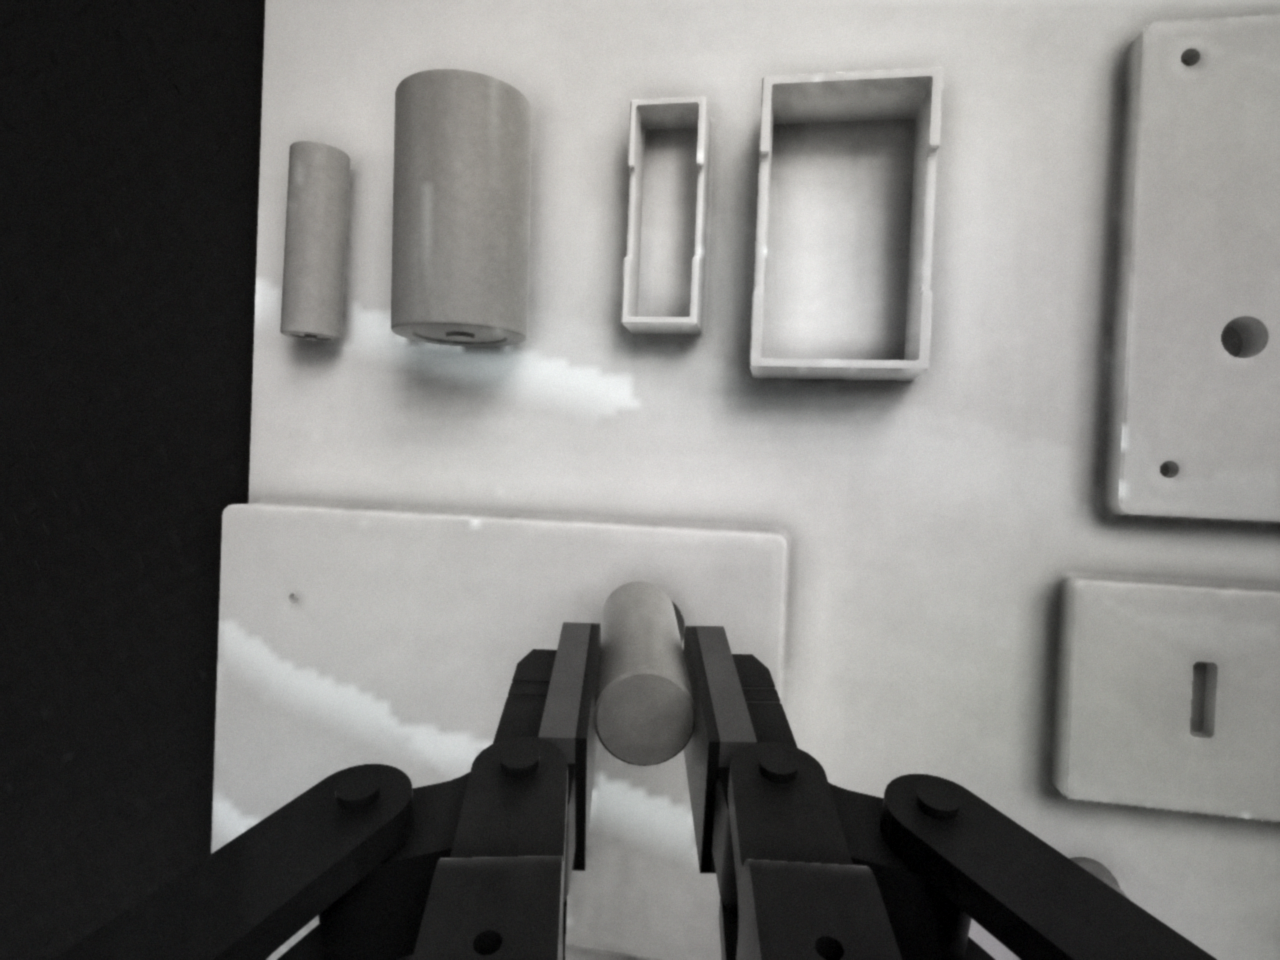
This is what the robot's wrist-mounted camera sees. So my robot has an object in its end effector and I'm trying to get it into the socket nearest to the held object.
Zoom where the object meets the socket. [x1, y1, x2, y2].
[480, 490, 790, 800]
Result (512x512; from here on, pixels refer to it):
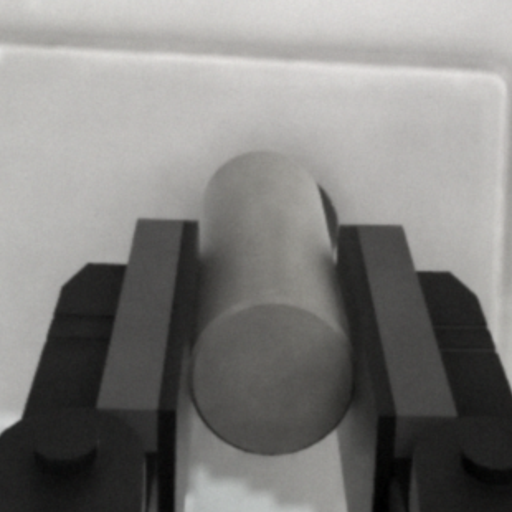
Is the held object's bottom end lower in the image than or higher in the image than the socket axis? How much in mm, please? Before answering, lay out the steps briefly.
Leading end at (261, 207), socket at (280, 227)
Gap along the axis ≈ 15.7 mm
Pushed straight in, it lands at (281, 188)
Its miss has a component of 39.5 px up in the image
Scale that way ≈ 6.81 px/mm
Offset = 39.5 / 6.81 = 5.8 mm
=> 5.8 mm higher
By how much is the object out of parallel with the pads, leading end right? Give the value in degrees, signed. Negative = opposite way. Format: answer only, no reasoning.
0
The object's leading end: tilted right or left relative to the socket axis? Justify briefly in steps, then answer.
Leading end at (261, 207)
30 mm back along its center line: (267, 297)
If it were straight, that would be at (211, 258)
The difference has a component of 54.3 px right
At about 8.89 px/mm, that's 54.3 / 8.89 = 6.1 mm
Its rear end leans asin(6.1 / 30) = 12° that way, so its leading end points left
=> left
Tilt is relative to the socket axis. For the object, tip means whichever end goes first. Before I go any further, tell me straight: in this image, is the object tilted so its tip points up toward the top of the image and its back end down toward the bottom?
Yes
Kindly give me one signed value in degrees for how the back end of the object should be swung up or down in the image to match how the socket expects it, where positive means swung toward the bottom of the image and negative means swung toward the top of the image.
-8°
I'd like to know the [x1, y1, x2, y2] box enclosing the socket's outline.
[224, 170, 337, 284]
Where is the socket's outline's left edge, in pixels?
(223, 225)
